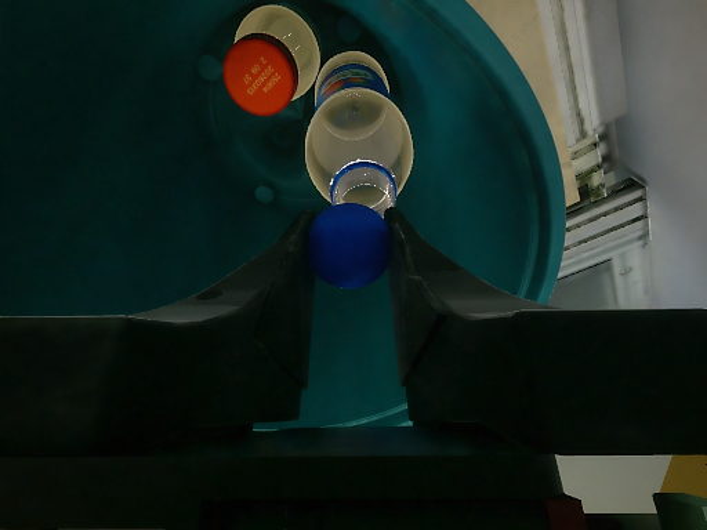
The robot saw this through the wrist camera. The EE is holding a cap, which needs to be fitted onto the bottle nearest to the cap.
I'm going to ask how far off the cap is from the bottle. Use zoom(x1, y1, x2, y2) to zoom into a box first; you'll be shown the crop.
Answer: zoom(290, 150, 440, 300)
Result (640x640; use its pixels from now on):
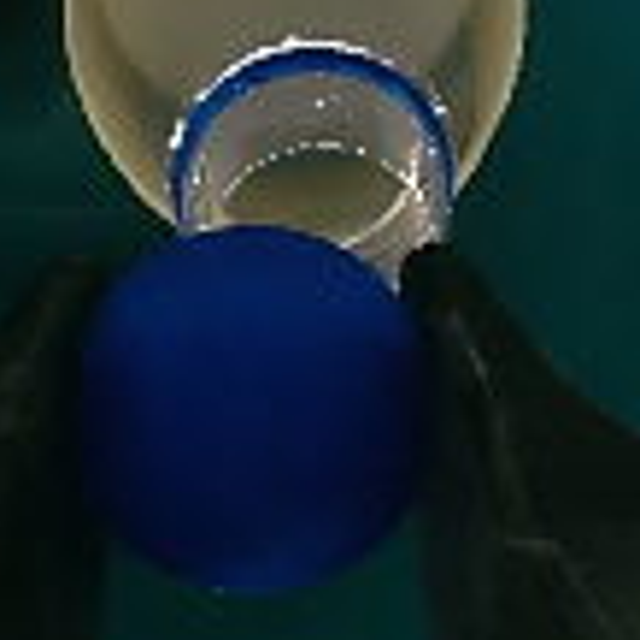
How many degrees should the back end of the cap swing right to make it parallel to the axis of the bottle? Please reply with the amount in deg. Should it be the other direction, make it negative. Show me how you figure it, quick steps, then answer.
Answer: Leading end at (252,381)
10 mm back along its center line: (253,442)
If it were straight, that would be at (254,448)
The difference has a component of 1.0 px left
At about 11.85 px/mm, that's 1.0 / 11.85 = 0.1 mm
Its back end leans asin(0.1 / 10) = 1° that way, so its leading end points right
Answer: 1
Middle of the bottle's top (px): (318,249)
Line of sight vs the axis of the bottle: 30°
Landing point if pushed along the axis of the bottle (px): (247,251)
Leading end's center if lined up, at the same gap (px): (333,378)
